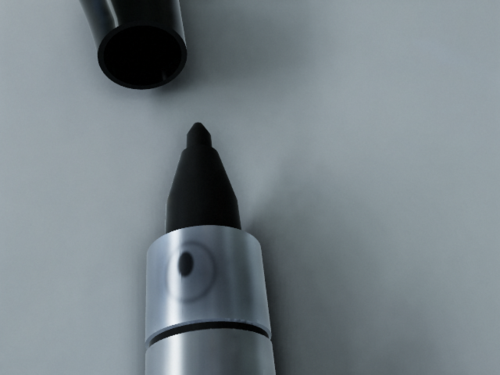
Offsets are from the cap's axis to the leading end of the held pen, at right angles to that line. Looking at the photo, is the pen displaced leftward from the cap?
No
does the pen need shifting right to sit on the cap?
no
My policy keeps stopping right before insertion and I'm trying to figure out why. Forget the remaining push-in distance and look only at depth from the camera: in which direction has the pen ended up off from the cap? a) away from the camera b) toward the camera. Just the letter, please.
a
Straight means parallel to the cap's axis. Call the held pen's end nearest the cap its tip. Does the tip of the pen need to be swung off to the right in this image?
No.
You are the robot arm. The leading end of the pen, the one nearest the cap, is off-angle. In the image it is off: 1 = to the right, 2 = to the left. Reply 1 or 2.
1
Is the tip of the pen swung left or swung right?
It's swung right.
